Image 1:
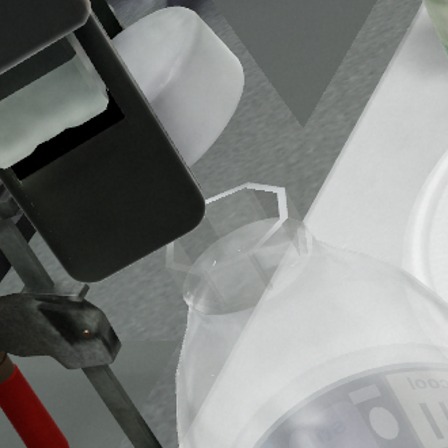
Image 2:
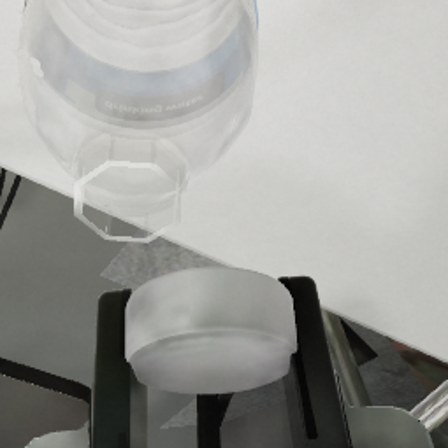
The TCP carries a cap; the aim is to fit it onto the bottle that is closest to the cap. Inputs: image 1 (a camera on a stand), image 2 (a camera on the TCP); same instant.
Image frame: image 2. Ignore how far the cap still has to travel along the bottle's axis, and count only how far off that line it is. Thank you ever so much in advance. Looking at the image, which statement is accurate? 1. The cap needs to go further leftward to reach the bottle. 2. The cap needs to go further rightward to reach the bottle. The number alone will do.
1

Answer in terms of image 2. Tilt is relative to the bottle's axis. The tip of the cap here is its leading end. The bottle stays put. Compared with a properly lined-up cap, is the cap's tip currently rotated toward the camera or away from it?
The tip is rotated 12° toward the camera.

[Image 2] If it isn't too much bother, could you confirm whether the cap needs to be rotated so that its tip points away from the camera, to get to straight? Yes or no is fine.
Yes

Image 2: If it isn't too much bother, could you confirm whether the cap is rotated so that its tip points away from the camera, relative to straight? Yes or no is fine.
No

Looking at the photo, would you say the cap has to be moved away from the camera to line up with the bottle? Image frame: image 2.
Yes

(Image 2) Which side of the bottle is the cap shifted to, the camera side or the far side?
The camera side, 3.0 mm.

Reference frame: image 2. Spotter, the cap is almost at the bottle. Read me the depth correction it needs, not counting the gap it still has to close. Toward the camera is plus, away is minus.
-3.0 mm

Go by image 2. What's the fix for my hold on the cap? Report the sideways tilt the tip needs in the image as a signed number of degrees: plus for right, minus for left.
2°

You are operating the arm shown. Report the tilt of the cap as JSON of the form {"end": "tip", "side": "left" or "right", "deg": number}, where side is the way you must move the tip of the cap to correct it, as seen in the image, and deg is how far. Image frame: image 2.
{"end": "tip", "side": "right", "deg": 2}

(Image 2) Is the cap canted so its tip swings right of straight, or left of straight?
Left
